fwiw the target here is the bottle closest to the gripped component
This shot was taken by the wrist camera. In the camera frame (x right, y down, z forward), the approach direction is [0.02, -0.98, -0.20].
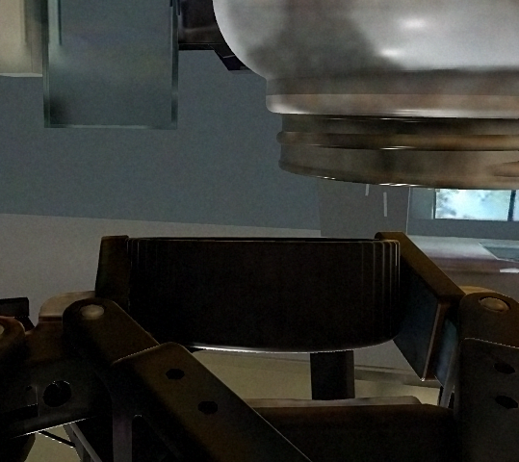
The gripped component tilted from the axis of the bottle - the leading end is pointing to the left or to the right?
left
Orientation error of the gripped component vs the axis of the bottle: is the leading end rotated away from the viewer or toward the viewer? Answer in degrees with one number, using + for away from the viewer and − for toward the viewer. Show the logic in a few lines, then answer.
Leading end at (257, 238)
30 mm back along its center line: (256, 355)
If it were straight, that would be at (251, 349)
The difference has a component of 8.0 px toward the viewer
At about 1.49 px/mm, that's 8.0 / 1.49 = 5.4 mm
Its rear end leans asin(5.4 / 30) = 10° that way, so its leading end points away from the viewer
So: 10
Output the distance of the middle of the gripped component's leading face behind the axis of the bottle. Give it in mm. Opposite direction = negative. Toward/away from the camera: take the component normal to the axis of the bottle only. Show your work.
Leading end at (257, 238), bottle at (410, 172)
Gap along the axis ≈ 19.2 mm
Pushed straight on, it lands at (261, 163)
Its miss has a component of 3.1 px away from the viewer
Scale that way ≈ 0.37 px/mm
Offset = 3.1 / 0.37 = 8.4 mm
So: 8.4
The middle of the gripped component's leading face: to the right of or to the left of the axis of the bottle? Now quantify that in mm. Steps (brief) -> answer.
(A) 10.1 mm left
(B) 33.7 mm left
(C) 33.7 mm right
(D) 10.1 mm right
Leading end at (257, 238), bottle at (410, 172)
Gap along the axis ≈ 19.2 mm
Pushed straight on, it lands at (261, 163)
Its miss has a component of 149.1 px to the left
Scale that way ≈ 4.42 px/mm
Offset = 149.1 / 4.42 = 33.7 mm
So: B
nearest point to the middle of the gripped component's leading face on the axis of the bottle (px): (402, 257)
